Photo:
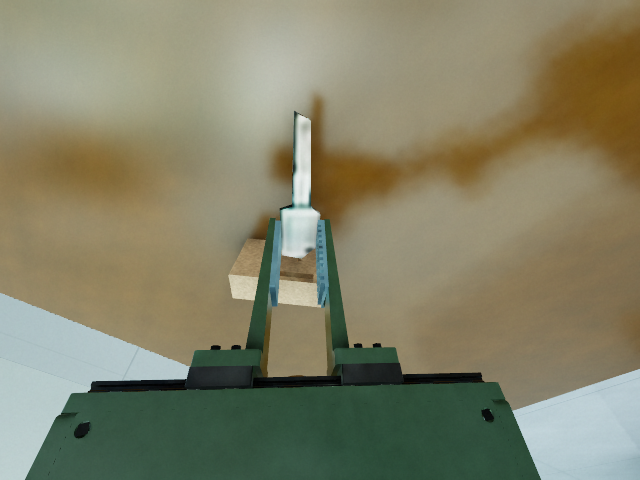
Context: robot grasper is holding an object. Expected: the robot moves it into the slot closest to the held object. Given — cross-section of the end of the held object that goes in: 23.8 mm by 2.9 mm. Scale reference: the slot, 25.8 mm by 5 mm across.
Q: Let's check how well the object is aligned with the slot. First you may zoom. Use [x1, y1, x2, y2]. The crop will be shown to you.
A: [230, 100, 450, 320]
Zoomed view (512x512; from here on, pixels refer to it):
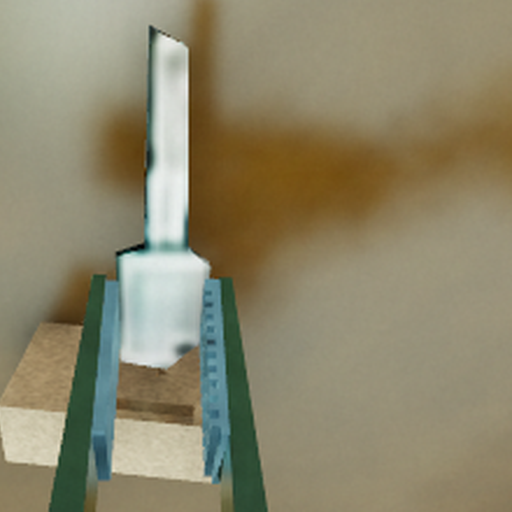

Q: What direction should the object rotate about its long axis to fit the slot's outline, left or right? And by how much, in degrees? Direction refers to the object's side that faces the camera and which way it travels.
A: 13° left

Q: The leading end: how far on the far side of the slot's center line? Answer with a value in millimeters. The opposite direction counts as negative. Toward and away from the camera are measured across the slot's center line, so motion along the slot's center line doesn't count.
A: -0.2

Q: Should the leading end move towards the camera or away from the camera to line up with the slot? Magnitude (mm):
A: 0.2 mm away

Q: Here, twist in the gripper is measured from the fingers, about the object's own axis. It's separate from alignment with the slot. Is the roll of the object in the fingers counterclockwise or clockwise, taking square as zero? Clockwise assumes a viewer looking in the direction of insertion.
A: counterclockwise

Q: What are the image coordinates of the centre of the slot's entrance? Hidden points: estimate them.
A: (153, 407)

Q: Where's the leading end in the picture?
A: (160, 366)

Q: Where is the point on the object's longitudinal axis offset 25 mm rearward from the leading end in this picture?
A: (160, 295)

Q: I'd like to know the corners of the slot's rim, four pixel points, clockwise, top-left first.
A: (113, 397), (195, 406), (193, 417), (110, 408)

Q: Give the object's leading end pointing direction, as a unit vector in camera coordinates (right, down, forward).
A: [-0.06, 0.81, 0.59]

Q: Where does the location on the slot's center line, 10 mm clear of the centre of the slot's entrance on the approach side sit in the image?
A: (153, 383)

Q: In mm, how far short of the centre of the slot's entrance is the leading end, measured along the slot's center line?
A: 16.8 mm

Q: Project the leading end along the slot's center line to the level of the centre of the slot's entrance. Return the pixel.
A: (159, 407)
